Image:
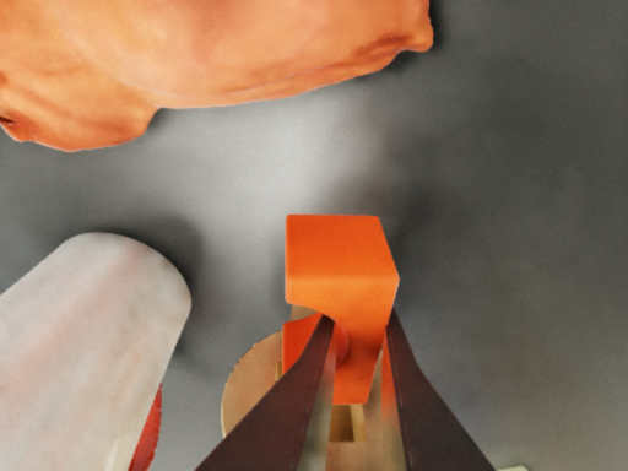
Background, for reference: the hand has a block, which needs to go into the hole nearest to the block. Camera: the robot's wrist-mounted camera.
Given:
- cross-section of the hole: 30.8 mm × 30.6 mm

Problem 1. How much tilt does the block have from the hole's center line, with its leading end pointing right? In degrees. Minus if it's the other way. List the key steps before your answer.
Leading end at [321, 368]
50 mm back along its center line: [334, 269]
If it were straight, that would be at [332, 268]
The difference has a component of 2.3 px right
At about 3.37 px/mm, that's 2.3 / 3.37 = 0.7 mm
Its tail end leans asin(0.7 / 50) = 1° that way, so its leading end points left
Final answer: -1

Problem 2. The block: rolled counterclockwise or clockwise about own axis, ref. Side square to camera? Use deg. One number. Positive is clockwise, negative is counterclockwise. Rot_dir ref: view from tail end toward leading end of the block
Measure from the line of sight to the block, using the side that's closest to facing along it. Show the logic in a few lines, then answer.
Across its leading end, its midline runs from [282, 369] to [360, 368]
Square to the camera, that would run from [283, 363] to [361, 374]
So it's rolled about 11° counterclockwise
Final answer: -11

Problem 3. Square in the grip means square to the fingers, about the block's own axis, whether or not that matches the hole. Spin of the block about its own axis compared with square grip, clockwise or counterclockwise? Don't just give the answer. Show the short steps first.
Across its leading end, its midline runs from [282, 369] to [360, 368]
Square in the fingers, that would run from [283, 362] to [361, 374]
So it's rolled about 11° counterclockwise
Final answer: Counterclockwise

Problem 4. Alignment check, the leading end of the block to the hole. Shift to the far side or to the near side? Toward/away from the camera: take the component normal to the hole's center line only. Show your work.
Leading end at [321, 368], hole at [318, 397]
Gap along the axis ≈ 1.7 mm
Pushed straight in, it lands at [321, 371]
Its miss has a component of 26.5 px to the far side
Scale that way ≈ 2.47 px/mm
Offset = 26.5 / 2.47 = 10.7 mm
Final answer: Near side

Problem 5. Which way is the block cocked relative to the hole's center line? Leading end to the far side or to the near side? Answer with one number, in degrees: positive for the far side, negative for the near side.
0

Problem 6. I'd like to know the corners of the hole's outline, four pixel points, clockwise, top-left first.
[276, 360], [355, 360], [367, 441], [272, 443]

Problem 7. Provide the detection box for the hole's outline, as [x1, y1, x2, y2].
[272, 360, 367, 443]

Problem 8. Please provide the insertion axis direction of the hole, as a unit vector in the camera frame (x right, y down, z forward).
[-0.05, 0.80, 0.60]

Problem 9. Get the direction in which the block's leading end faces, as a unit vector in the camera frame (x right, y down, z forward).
[-0.06, 0.80, 0.60]

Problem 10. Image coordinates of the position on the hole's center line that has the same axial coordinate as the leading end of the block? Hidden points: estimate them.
[318, 395]
